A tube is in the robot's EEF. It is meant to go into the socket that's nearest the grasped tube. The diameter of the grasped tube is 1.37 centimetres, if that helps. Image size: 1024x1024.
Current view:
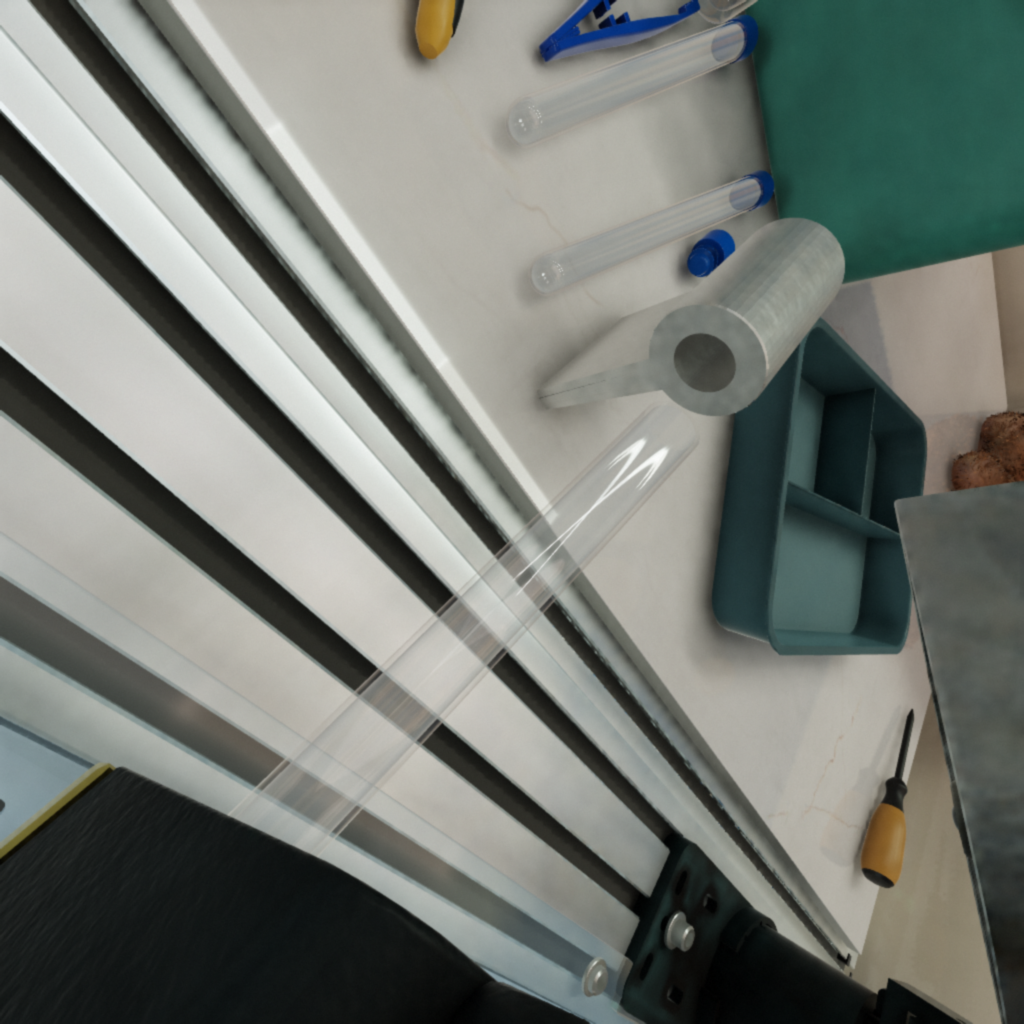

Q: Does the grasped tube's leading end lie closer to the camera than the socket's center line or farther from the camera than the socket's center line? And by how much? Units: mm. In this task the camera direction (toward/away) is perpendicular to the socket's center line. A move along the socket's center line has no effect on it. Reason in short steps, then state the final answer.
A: Leading end at (671, 427), socket at (703, 363)
Gap along the axis ≈ 25.8 mm
Pushed straight in, it lands at (722, 369)
Its miss has a component of 7.3 px closer to the camera
Scale that way ≈ 3.58 px/mm
Offset = 7.3 / 3.58 = 2.0 mm
=> closer, 2.0 mm

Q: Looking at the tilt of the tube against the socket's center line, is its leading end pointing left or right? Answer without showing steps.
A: right

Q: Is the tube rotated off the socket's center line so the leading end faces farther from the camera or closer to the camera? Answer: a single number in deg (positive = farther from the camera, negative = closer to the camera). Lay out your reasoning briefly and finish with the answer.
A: If it were straight, the tube would be seen about 44° from end-on
It's seen about 48° from end-on
Its back end leans 48 - 44 = 4° farther from the camera, so its leading end points closer to the camera
=> -4
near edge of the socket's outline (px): (723, 341)
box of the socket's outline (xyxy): [673, 333, 735, 392]
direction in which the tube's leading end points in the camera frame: [0.67, -0.62, 0.41]
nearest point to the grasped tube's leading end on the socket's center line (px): (652, 420)
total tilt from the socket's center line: 5 degrees
